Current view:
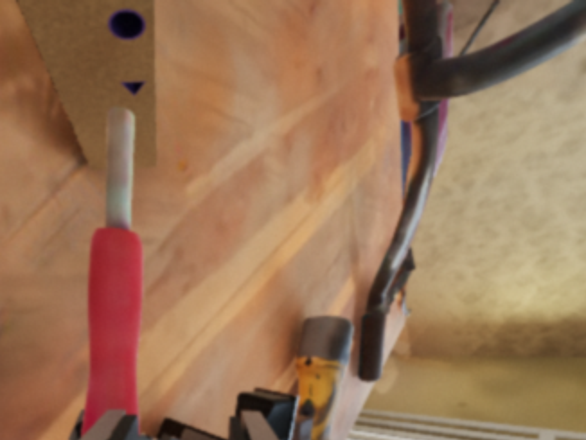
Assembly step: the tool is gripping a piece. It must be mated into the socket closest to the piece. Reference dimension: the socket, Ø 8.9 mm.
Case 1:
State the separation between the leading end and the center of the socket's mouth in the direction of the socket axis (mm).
20.4
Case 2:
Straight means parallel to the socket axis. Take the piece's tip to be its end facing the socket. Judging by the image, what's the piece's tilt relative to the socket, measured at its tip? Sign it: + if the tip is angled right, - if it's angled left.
8°
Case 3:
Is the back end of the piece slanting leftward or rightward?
It slants leftward.
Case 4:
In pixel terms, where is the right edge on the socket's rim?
(143, 25)
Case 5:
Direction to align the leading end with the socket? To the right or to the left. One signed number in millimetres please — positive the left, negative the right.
-3.7
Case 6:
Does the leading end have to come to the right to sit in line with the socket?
Yes
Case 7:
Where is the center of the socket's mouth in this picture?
(127, 25)
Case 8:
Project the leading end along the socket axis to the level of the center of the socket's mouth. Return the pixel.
(113, 23)
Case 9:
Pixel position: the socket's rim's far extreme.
(127, 38)
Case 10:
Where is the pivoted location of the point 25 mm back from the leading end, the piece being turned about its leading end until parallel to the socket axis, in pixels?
(129, 212)
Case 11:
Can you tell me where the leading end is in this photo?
(121, 114)
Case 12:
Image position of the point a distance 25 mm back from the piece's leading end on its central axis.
(118, 211)
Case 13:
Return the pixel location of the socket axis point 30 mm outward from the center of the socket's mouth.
(137, 154)
